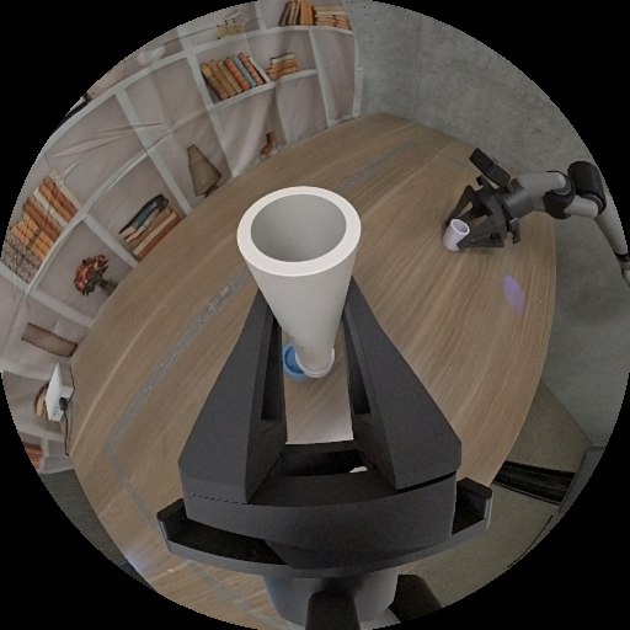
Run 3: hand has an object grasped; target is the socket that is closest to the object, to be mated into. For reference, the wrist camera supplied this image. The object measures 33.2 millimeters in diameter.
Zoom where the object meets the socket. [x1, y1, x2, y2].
[260, 260, 390, 390]
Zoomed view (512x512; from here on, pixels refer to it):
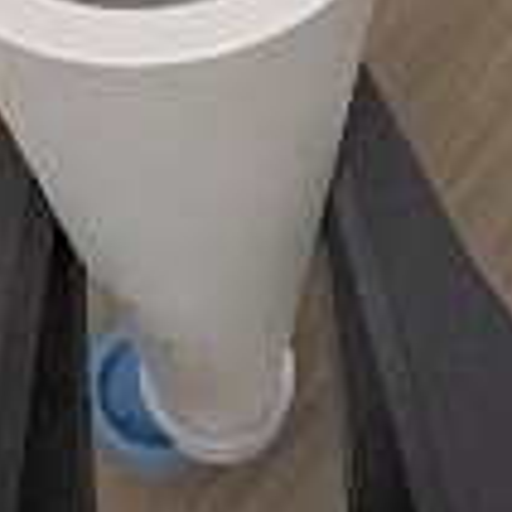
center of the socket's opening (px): [159, 384]
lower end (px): [220, 400]
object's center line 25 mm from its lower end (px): [218, 385]
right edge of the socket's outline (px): [223, 383]
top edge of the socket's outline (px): [160, 323]
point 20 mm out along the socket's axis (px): [145, 368]
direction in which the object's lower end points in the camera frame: [0.02, 0.35, 0.94]
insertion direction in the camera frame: [0.10, 0.38, 0.92]

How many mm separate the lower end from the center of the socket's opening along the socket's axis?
Unclear at this size: about 0 to 15 mm. A closer look would settle it.
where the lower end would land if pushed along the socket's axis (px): [222, 403]
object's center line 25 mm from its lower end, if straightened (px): [210, 381]

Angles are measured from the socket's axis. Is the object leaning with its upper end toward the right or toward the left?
Its upper end is leaning toward the right.

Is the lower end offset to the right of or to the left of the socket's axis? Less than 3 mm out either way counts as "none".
right

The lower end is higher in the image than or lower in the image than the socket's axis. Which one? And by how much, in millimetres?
lower, 5.3 mm

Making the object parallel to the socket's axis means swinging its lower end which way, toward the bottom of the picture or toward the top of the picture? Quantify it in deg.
down, 2 deg

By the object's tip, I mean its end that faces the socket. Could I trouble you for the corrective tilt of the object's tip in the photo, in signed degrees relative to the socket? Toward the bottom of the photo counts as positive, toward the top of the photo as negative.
+2°
